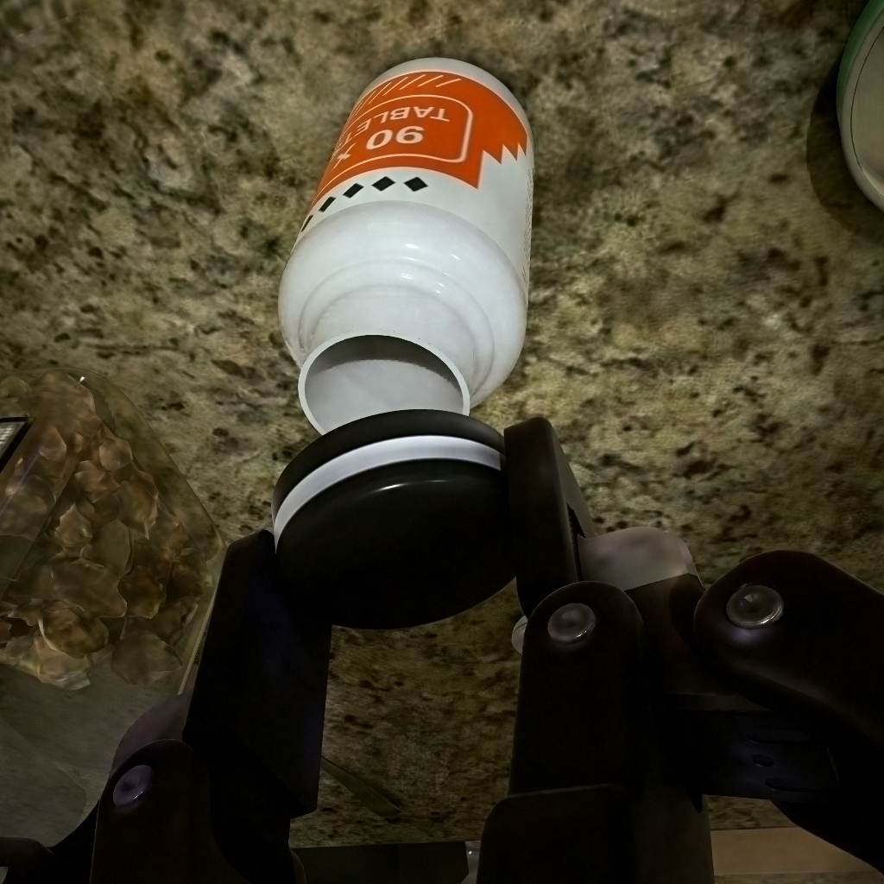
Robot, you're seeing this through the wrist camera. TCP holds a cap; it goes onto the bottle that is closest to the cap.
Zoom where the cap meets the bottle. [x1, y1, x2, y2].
[210, 250, 600, 640]
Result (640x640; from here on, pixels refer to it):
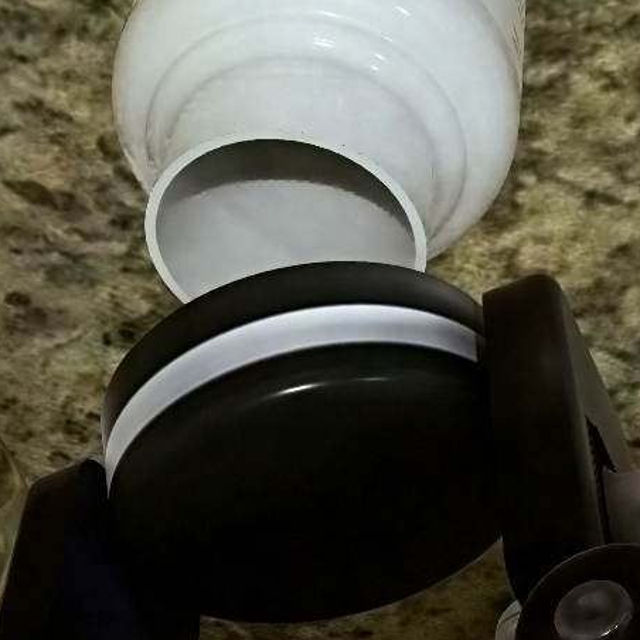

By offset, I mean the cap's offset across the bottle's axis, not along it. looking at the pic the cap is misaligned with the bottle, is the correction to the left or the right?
to the left

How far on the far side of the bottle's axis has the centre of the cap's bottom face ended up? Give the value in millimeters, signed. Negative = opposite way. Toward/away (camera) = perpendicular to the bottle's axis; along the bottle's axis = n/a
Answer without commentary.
-2

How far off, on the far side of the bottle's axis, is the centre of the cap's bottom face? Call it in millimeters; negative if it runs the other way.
-2

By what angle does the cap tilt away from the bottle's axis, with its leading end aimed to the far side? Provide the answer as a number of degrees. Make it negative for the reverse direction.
-3.1

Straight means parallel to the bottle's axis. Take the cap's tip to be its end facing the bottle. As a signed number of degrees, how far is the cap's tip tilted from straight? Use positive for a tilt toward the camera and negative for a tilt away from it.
+3.1°

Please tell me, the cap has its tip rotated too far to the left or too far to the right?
Too far to the left.

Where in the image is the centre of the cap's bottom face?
[307, 399]

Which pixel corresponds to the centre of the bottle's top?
[285, 246]

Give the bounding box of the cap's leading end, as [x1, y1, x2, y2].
[102, 257, 504, 515]

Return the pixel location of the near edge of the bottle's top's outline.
[306, 132]

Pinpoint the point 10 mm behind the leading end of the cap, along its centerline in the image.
[325, 482]

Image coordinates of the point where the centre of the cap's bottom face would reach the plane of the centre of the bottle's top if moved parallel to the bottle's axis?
[336, 244]
